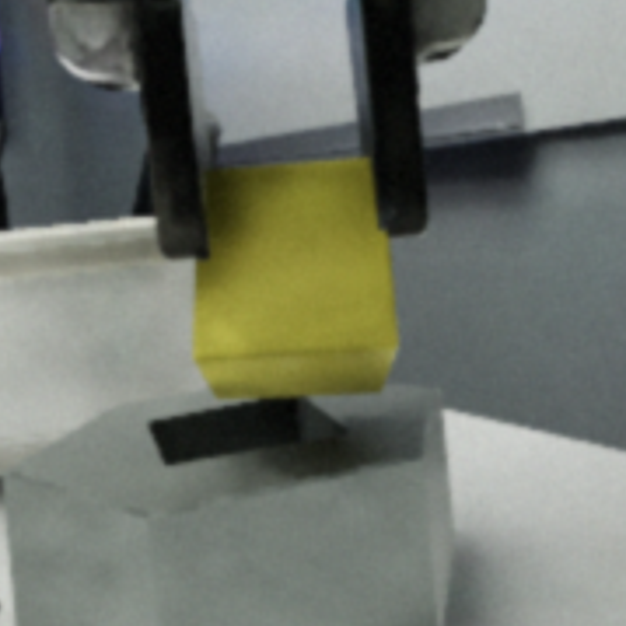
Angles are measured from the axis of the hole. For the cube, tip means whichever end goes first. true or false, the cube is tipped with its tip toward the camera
true
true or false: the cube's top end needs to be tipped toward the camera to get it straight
true
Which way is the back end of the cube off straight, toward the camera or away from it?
Away from the camera, by 24.2°.
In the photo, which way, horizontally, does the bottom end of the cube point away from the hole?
Left
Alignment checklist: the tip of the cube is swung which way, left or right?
left
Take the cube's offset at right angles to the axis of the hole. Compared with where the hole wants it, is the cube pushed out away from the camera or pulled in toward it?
Pulled in
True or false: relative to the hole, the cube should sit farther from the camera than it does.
True
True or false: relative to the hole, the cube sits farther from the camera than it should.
False
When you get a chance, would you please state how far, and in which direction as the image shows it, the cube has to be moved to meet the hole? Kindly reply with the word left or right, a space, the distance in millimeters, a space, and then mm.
left 9.6 mm
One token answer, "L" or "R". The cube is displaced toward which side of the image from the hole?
R
